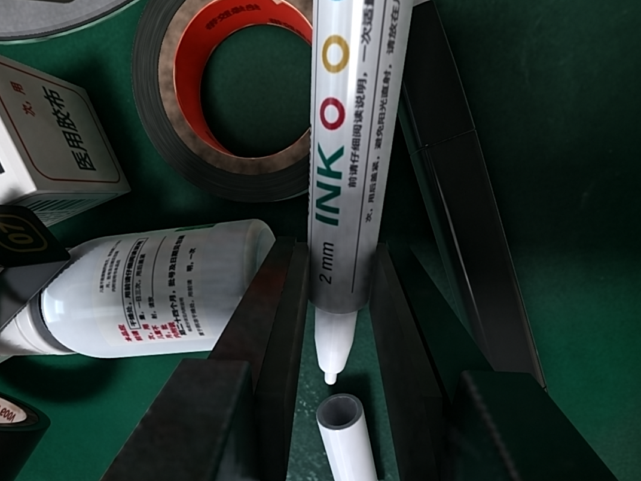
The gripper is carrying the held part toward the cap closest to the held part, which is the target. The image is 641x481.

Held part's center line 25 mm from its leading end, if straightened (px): (311, 305)
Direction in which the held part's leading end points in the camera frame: [-0.04, 0.85, 0.52]
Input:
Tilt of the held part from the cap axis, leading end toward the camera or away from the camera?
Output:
Away
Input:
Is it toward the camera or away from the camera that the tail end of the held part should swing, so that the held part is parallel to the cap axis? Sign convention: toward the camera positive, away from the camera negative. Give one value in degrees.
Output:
-15
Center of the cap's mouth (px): (339, 410)
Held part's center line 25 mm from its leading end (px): (335, 316)
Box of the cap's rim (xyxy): [321, 397, 357, 425]
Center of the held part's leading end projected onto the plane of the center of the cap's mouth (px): (339, 418)
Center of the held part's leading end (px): (330, 382)
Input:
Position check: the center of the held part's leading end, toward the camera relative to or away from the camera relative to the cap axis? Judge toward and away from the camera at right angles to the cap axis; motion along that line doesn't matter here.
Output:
Toward
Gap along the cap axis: 13.6 mm
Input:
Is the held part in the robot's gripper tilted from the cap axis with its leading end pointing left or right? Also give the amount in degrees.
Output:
Left, 12°
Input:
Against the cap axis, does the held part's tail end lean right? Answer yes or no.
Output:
Yes
